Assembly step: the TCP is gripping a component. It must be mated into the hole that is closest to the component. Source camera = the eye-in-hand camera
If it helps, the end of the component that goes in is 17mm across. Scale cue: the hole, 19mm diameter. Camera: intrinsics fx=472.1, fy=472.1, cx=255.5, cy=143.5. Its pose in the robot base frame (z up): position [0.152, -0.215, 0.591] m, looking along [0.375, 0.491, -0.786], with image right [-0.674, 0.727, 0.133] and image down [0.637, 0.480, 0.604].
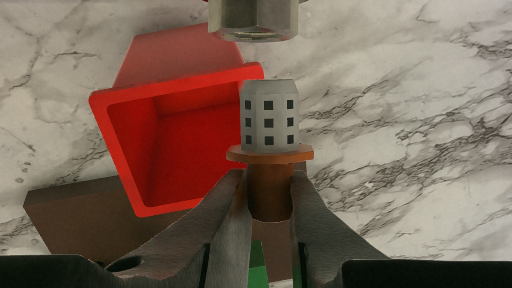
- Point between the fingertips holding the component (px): (270, 164)

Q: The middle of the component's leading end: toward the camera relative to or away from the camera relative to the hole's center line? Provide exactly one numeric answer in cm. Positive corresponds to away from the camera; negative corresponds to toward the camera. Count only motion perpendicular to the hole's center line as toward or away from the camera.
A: -0.77

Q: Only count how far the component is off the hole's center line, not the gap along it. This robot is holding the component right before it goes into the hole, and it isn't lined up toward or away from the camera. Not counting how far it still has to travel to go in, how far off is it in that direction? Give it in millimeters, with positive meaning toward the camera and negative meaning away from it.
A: +7.7 mm

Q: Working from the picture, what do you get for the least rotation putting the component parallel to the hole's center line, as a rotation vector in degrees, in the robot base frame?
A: [3, -2, -2]

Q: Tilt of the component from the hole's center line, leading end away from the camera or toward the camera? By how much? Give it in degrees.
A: 4° toward

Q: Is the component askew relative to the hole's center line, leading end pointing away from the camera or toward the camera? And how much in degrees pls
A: 4° toward

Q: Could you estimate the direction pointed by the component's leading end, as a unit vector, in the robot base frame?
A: [-0.67, -0.56, -0.48]
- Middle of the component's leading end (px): (269, 79)
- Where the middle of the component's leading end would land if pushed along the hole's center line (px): (270, 33)
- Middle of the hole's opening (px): (253, 37)

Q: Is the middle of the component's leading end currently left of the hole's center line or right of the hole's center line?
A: Right

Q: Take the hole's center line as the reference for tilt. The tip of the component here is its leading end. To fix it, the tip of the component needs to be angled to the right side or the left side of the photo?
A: It needs to be angled to the right side.

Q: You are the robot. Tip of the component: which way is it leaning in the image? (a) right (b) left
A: b
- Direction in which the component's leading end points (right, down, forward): [-0.02, -0.99, -0.15]
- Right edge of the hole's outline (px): (284, 37)
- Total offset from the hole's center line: 0.92 cm
